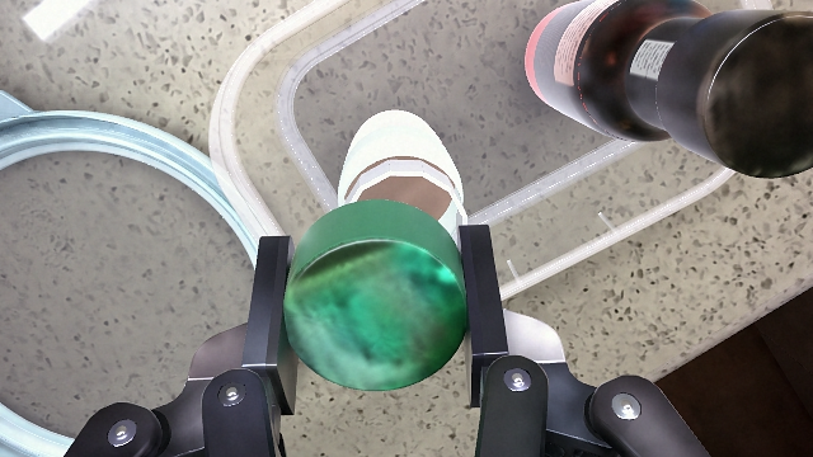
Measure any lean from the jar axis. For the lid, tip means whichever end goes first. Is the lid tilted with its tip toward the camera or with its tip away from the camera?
It's tilted 11° with its tip toward the camera.

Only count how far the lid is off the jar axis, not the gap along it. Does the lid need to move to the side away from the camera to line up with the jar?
No

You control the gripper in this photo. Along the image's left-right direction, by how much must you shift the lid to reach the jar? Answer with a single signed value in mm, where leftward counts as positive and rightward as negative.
-7.6 mm

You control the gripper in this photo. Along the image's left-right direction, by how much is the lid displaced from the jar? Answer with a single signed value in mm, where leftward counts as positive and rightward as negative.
+7.6 mm
